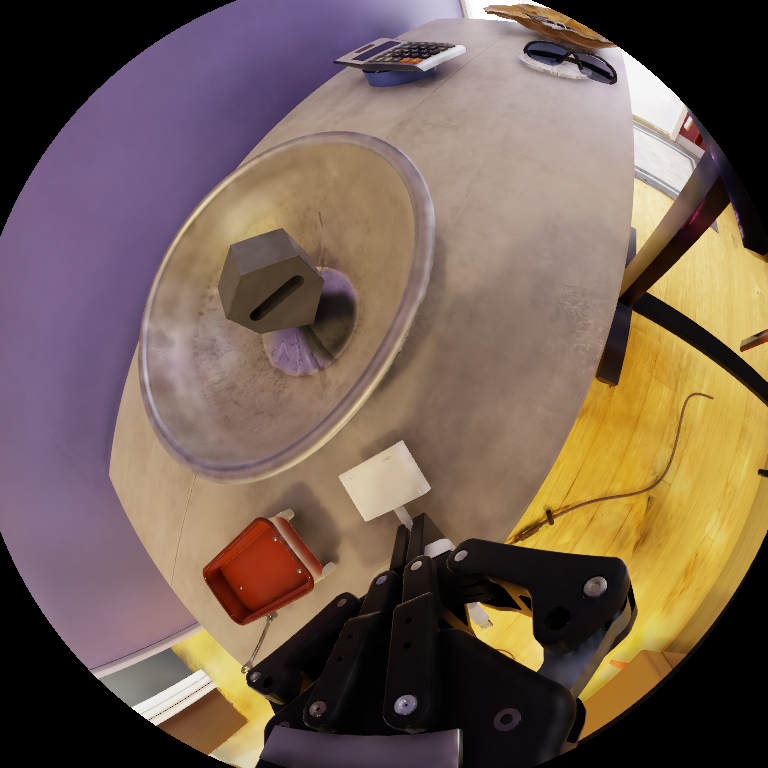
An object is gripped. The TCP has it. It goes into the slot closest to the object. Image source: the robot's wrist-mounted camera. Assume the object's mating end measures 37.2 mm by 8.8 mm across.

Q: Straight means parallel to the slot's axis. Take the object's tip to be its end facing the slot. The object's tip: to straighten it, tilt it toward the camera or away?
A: Away, by 5°.
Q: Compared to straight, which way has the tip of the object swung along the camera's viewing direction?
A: Toward the camera
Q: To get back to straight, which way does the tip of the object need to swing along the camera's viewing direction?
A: Away from the camera
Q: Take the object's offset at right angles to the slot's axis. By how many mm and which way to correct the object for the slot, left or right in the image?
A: 4.4 mm left
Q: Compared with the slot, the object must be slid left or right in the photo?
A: Left
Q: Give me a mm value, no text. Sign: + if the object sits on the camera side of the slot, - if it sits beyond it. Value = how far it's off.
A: -15.1
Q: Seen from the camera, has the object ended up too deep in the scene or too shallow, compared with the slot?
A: Too deep
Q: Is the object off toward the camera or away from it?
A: away
